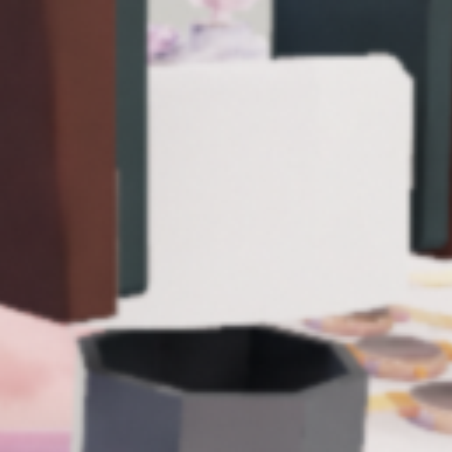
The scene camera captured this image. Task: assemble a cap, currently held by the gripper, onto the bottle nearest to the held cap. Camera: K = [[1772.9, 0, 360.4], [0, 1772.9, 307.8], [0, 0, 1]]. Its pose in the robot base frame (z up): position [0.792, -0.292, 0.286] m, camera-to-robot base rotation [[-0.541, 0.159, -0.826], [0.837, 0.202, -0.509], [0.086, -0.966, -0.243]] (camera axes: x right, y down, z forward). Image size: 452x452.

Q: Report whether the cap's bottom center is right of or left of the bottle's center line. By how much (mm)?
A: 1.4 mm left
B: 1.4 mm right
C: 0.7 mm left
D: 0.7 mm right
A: D

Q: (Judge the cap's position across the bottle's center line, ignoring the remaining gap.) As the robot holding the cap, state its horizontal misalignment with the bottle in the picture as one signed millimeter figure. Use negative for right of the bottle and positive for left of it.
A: -0.7 mm

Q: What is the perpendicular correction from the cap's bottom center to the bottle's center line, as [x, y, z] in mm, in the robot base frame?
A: [2.9, 1.3, 0.0]
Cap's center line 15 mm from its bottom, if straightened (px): (246, 117)

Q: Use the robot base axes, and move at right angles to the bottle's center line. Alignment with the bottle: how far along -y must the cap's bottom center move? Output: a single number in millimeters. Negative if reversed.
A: -1.3

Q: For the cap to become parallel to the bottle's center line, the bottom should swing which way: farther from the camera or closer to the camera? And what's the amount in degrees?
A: Farther, 8 degrees

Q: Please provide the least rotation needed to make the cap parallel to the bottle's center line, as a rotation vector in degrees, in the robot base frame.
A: [-11, 2, 0]
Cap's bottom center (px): (233, 304)
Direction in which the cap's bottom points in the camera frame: [0.06, 0.99, 0.11]
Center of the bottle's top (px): (221, 356)
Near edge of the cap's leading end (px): (228, 326)

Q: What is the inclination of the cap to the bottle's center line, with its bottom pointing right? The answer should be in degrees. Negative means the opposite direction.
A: +8

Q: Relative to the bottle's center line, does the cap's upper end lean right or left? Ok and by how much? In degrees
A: Left, 8 degrees
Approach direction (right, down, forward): [-0.09, 0.97, 0.24]
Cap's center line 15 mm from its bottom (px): (220, 115)

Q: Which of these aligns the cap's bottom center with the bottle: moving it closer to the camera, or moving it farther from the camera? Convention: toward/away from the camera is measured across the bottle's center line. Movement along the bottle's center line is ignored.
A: Closer

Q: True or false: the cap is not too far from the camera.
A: False
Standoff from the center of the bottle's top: 3.5 mm
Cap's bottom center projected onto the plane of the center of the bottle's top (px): (230, 346)
